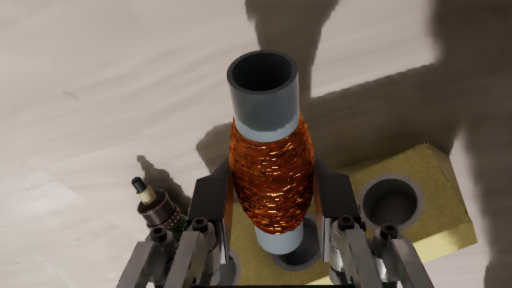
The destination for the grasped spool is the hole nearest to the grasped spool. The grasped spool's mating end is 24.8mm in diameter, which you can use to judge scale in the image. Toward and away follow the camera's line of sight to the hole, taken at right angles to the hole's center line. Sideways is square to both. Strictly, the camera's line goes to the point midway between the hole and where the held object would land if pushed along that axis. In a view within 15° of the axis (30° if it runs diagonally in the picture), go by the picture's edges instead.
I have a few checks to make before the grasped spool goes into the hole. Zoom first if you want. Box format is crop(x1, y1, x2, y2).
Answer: crop(170, 18, 440, 288)
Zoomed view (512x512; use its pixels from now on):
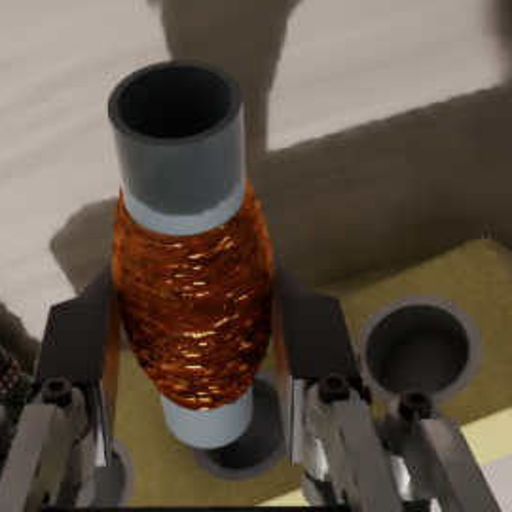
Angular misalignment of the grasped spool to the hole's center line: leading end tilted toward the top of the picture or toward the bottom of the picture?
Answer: down
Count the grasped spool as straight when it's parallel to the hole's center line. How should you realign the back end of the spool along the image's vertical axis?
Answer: Tilt it down
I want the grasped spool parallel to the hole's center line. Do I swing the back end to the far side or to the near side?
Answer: far side
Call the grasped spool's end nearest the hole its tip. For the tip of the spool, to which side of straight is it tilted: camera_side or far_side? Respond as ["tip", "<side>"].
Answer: ["tip", "far_side"]
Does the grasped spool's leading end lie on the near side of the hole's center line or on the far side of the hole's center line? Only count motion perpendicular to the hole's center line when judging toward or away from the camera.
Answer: far side
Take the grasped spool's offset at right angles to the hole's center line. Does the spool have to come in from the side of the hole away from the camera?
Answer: Yes
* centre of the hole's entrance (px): [241, 422]
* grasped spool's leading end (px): [208, 407]
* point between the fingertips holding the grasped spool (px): [195, 264]
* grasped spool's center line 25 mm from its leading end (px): [202, 357]
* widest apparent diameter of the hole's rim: 97 px
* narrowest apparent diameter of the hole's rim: 84 px
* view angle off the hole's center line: 32°
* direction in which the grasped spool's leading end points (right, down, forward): [0.09, 0.67, 0.74]
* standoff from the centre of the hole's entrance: 7 mm
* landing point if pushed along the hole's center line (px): [218, 417]
